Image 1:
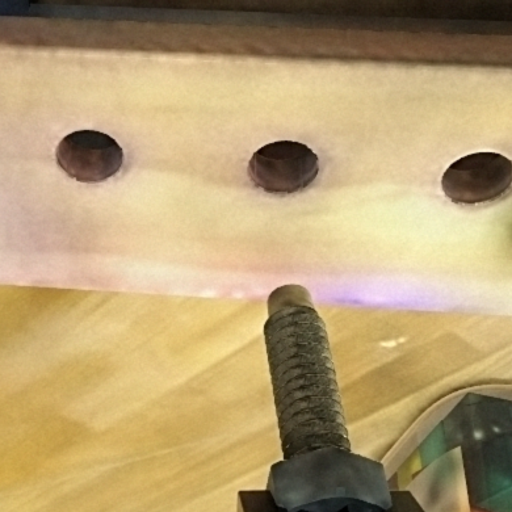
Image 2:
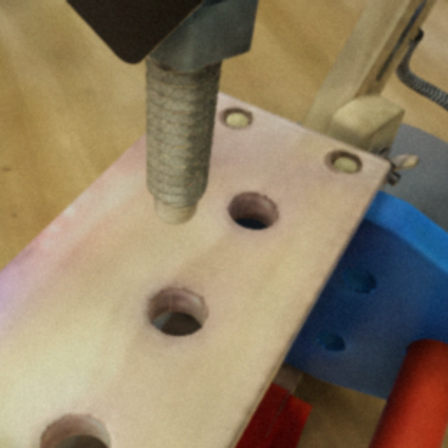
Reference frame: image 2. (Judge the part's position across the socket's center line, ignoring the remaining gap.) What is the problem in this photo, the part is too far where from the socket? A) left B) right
A

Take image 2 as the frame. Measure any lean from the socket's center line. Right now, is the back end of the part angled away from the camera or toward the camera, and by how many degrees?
Toward the camera, 6 degrees
